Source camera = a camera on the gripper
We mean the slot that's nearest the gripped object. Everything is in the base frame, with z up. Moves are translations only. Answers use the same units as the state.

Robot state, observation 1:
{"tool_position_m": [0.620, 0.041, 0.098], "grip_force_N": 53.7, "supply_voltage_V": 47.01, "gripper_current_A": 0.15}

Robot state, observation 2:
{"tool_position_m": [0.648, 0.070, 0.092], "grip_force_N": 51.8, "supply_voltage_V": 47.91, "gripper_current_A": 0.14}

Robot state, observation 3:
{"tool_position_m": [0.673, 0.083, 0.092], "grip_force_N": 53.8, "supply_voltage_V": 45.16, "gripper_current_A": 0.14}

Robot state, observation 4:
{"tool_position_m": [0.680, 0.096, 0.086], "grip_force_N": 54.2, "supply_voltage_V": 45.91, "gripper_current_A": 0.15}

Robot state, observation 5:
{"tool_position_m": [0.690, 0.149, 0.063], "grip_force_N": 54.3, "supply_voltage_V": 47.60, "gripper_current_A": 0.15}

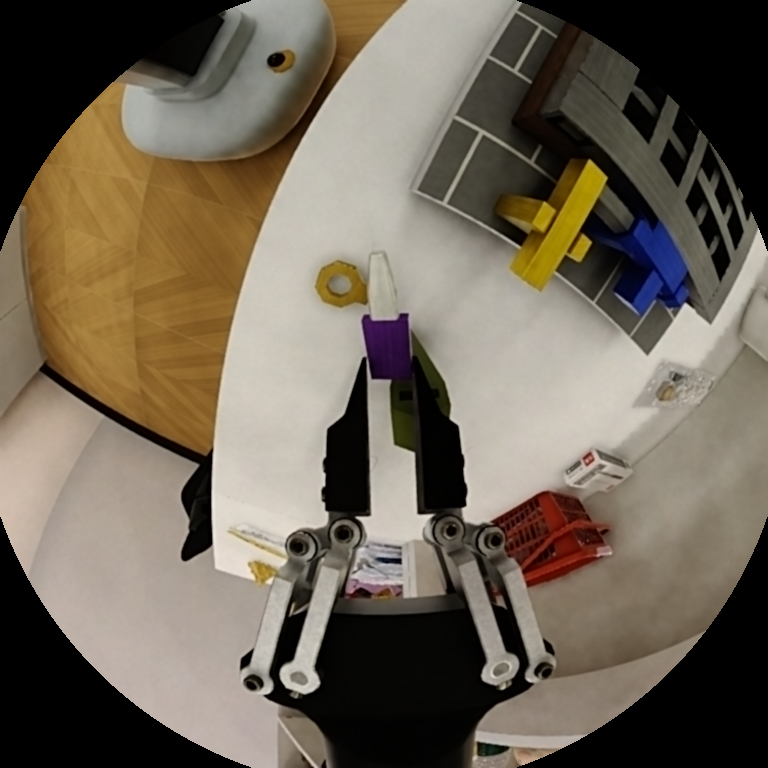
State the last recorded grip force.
54.3 N
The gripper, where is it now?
[0.690, 0.149, 0.063]
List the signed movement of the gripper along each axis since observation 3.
[0.017, 0.066, -0.029]
